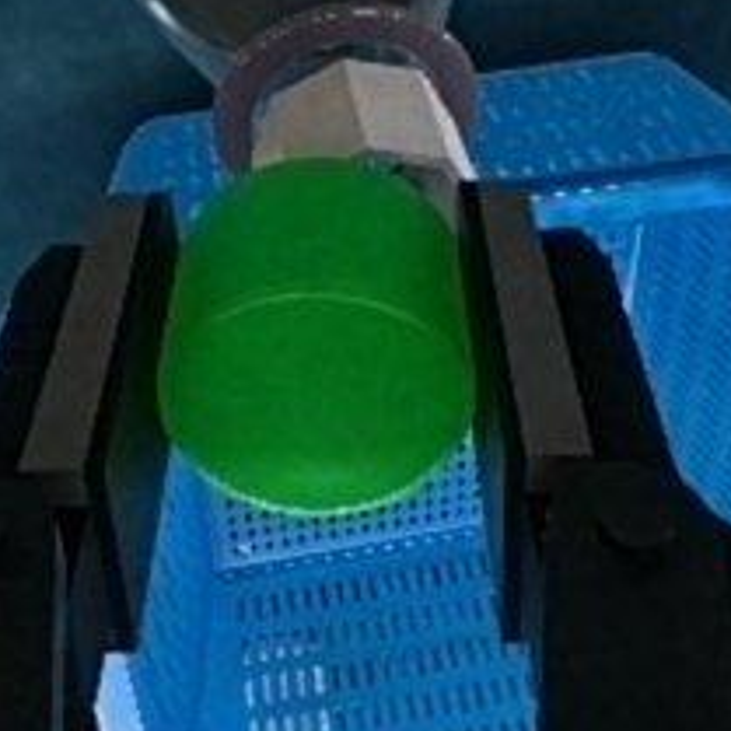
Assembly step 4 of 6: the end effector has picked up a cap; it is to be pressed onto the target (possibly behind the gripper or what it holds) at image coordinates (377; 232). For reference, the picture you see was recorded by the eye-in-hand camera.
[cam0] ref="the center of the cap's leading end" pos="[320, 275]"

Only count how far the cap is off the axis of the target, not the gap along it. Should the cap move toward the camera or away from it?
away

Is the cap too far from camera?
No

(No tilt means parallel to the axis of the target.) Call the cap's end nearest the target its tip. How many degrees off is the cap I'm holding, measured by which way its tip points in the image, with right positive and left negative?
8°

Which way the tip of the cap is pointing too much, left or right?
It points too much to the right.

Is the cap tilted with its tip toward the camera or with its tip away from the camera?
It's tilted 9° with its tip away from the camera.
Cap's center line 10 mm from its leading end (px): [317, 341]
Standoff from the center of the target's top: 5.6 mm
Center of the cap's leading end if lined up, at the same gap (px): [386, 268]
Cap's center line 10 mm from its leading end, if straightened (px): [334, 348]
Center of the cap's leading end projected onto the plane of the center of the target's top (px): [312, 237]
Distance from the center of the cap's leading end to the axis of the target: 7.4 mm
